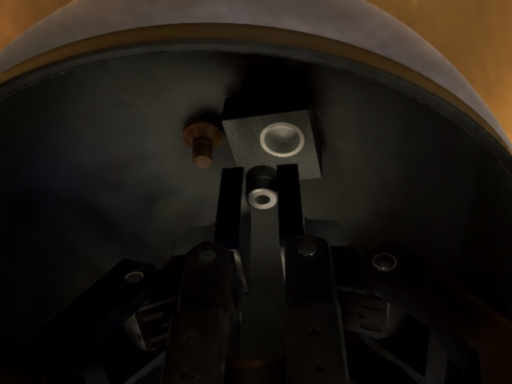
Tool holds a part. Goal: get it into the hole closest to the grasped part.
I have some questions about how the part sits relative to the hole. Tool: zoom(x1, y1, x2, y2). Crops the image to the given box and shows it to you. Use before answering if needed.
zoom(220, 90, 330, 200)
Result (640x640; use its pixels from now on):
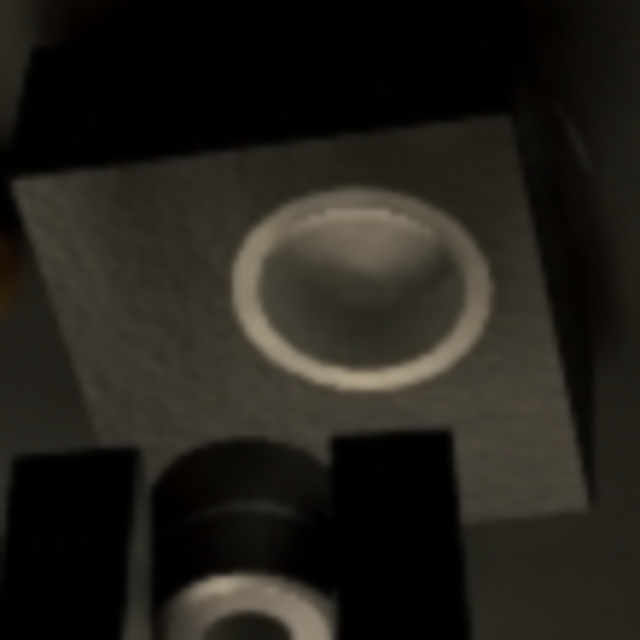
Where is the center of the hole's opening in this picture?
(361, 291)
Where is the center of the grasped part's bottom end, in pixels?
(246, 501)
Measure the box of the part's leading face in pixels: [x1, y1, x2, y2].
[148, 433, 345, 566]
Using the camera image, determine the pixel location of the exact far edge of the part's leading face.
(241, 566)
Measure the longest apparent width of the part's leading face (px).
197 px
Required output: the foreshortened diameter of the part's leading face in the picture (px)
132 px
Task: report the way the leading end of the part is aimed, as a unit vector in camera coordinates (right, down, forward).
[0.00, -0.76, 0.65]
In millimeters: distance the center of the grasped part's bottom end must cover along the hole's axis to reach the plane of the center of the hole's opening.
18.5 mm
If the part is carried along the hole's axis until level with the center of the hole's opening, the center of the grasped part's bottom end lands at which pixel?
(269, 290)
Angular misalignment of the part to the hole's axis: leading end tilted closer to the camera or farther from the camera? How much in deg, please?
Closer, 4 deg
